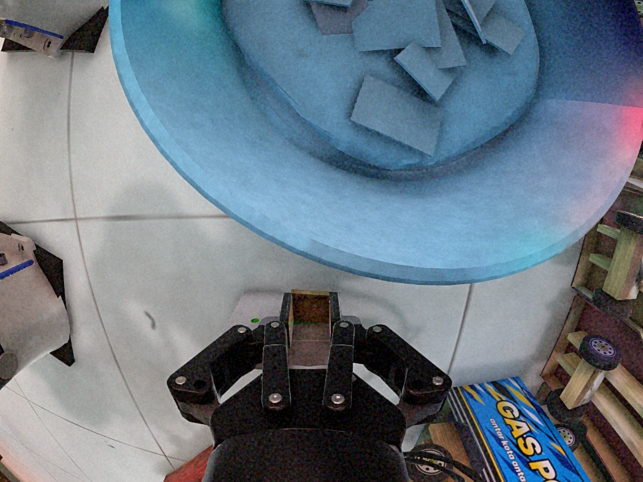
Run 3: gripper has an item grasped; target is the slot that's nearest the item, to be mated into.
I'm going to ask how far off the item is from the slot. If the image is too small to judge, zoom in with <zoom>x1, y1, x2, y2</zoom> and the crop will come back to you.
<zoom>270, 260, 370, 360</zoom>
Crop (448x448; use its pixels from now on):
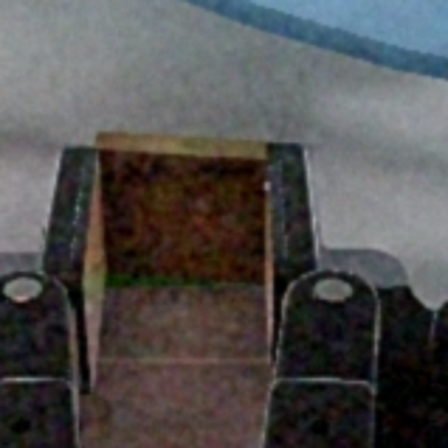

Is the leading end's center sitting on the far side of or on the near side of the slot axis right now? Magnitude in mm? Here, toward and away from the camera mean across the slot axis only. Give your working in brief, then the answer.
Leading end at (186, 269), slot at (189, 275)
Gap along the axis ≈ 1.1 mm
Pushed straight in, it lands at (186, 275)
Its miss has a component of 0.0 px to the near side
Scale that way ≈ 3.26 px/mm
Offset = 0.0 / 3.26 = 0.0 mm
Answer: 0.0 mm

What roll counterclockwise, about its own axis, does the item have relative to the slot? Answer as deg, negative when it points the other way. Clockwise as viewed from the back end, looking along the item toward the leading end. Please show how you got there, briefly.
Across its leading end, its midline runs from (102, 263) to (272, 275)
Matched to the slot, that would run from (101, 268) to (272, 270)
So it's rolled about 6° clockwise
Answer: -6

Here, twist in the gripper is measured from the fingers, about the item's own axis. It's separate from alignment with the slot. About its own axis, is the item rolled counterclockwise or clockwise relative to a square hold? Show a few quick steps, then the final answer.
Across its leading end, its midline runs from (102, 263) to (272, 275)
Square in the fingers, that would run from (100, 269) to (272, 269)
So it's rolled about 7° clockwise
Answer: clockwise

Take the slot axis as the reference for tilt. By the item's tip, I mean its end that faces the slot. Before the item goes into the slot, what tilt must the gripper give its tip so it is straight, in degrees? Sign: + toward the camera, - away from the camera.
+4°

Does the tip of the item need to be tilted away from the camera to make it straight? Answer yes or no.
no

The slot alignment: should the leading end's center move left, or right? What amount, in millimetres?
0.4 mm right

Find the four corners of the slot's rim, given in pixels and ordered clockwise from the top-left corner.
(103, 264), (277, 264), (278, 284), (99, 285)

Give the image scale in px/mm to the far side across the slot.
3.3

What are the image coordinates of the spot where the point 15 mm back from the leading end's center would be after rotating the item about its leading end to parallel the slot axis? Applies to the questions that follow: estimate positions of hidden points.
(184, 190)
